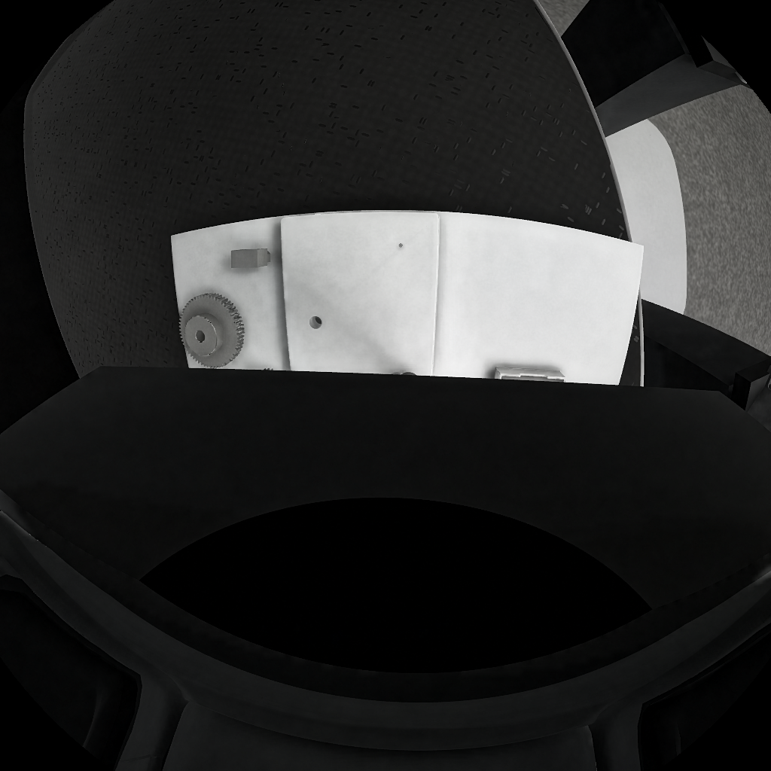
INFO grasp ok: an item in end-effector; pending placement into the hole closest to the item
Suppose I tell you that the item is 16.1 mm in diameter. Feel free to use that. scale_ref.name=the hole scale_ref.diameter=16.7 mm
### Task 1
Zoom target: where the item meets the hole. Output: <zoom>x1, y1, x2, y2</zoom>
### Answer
<zoom>350, 320, 450, 420</zoom>
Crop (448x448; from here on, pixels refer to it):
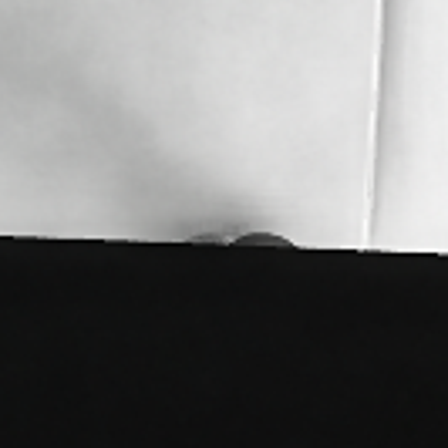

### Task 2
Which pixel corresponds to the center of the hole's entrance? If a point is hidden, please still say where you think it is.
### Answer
x=213, y=282

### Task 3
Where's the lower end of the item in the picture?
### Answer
x=261, y=282

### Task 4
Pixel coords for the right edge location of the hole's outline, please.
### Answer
x=265, y=288

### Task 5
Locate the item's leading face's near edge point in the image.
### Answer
x=267, y=232

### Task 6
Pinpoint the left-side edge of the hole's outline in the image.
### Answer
x=161, y=276

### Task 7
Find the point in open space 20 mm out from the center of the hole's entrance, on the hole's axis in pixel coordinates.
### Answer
x=205, y=337

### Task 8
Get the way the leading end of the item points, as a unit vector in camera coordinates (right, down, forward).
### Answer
[0.08, -0.28, 0.96]

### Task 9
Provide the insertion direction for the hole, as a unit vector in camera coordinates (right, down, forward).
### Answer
[0.10, -0.41, 0.90]

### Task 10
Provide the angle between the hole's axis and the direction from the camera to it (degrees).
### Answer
24°

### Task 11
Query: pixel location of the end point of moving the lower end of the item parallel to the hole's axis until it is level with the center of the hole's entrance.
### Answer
x=262, y=267

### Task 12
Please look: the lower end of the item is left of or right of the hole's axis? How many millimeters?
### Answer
right, 7.5 mm

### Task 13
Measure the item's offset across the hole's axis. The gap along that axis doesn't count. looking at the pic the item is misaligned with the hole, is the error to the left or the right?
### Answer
to the right

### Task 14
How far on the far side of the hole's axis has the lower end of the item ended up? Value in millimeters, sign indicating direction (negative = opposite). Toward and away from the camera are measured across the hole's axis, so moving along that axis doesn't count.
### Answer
-3.6
